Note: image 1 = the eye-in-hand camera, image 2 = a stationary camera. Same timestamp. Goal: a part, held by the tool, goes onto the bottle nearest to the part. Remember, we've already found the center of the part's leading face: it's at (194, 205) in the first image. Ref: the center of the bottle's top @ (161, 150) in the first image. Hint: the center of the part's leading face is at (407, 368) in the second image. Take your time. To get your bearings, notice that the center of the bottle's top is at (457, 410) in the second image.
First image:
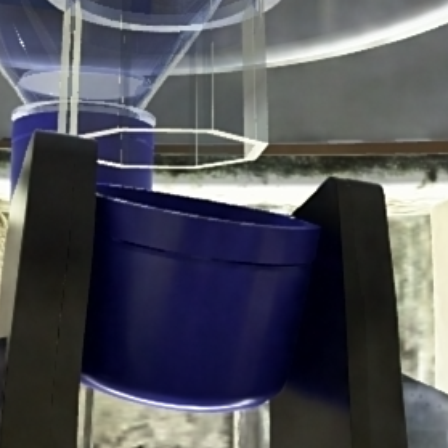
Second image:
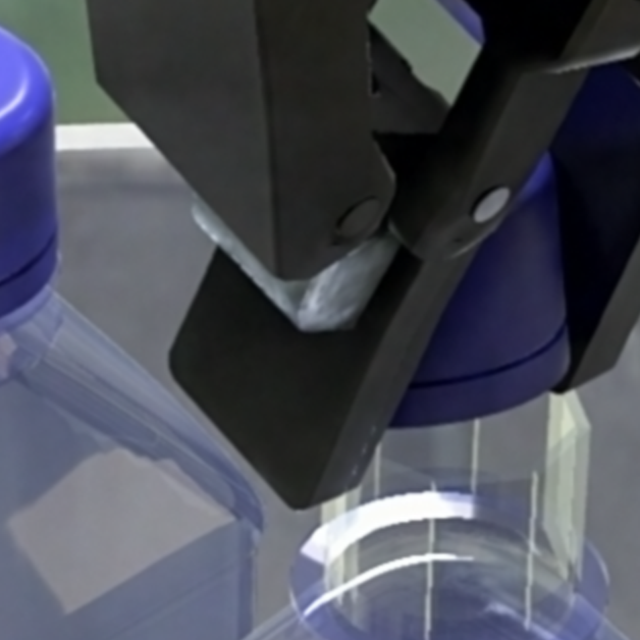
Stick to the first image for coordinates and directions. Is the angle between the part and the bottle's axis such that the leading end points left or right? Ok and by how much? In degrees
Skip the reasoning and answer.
right, 10°

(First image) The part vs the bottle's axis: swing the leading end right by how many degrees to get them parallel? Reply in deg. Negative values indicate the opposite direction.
-10

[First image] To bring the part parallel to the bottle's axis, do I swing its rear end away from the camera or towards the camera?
towards

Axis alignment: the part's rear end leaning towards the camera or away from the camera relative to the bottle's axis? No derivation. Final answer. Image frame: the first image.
away

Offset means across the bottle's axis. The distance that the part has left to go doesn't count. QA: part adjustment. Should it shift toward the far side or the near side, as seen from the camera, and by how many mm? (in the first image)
Near side, 3.7 mm

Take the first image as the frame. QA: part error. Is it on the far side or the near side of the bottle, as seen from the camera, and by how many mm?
Far side, 3.7 mm

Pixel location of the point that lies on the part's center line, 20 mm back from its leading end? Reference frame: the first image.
(165, 358)

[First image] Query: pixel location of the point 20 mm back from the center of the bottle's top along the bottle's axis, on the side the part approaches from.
(159, 316)

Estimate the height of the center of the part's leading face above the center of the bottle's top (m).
0.0062 m

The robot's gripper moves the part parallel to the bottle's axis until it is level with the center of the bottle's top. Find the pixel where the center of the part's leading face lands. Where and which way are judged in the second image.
(405, 419)

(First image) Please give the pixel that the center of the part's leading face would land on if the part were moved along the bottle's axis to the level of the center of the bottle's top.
(194, 156)

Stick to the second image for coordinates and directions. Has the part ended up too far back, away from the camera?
No

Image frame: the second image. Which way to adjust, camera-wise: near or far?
Far.
